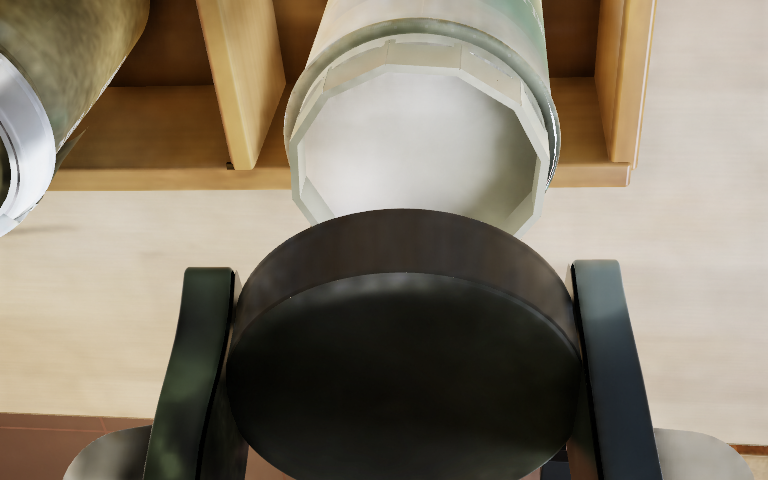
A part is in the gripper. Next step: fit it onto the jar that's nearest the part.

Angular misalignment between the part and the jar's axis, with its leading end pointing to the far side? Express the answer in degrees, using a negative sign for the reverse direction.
-1

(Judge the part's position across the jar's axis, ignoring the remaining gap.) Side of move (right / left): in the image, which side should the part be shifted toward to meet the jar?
Left

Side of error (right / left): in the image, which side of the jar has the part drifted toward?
Right

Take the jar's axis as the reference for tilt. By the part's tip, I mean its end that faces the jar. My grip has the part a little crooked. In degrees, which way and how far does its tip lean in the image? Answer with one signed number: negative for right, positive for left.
4°

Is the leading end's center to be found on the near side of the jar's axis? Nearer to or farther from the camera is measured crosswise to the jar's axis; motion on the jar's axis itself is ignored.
No

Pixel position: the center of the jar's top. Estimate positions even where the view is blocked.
[416, 180]

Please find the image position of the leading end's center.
[404, 339]

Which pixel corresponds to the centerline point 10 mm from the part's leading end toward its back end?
[403, 392]

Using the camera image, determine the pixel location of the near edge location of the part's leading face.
[418, 207]

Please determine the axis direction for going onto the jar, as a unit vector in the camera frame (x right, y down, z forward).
[0.09, -0.63, 0.77]

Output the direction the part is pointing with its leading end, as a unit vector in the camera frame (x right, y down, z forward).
[0.03, -0.66, 0.75]

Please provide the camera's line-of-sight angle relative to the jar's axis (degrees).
36

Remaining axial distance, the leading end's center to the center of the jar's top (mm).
29.9 mm

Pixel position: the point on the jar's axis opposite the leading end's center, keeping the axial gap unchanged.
[403, 302]

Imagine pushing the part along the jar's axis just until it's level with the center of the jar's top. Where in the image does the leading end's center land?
[417, 216]
